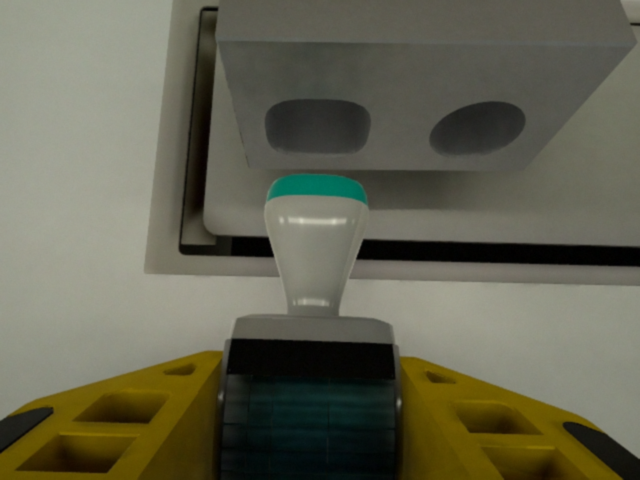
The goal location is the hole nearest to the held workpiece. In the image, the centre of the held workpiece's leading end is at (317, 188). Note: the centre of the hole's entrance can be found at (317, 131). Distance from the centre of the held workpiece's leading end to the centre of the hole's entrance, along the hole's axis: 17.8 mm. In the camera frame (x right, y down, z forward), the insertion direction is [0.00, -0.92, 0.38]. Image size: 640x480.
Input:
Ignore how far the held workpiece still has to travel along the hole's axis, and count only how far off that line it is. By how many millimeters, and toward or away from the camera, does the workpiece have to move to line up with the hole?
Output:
1.9 mm toward the camera.
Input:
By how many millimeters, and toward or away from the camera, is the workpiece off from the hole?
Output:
1.9 mm away from the camera.
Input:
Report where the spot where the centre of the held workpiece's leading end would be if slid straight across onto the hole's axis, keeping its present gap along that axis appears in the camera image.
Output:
(317, 184)
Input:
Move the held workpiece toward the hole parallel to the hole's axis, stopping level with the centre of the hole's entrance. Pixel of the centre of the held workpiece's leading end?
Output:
(317, 135)
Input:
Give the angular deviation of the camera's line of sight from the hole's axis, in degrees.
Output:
52°
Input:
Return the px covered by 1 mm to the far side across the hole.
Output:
2.2
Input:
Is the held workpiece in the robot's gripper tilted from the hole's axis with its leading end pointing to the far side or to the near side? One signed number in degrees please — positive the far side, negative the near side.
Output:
1
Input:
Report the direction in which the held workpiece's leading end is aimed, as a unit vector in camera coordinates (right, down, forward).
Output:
[0.03, -0.92, 0.40]
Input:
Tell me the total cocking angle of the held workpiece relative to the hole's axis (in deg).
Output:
2°
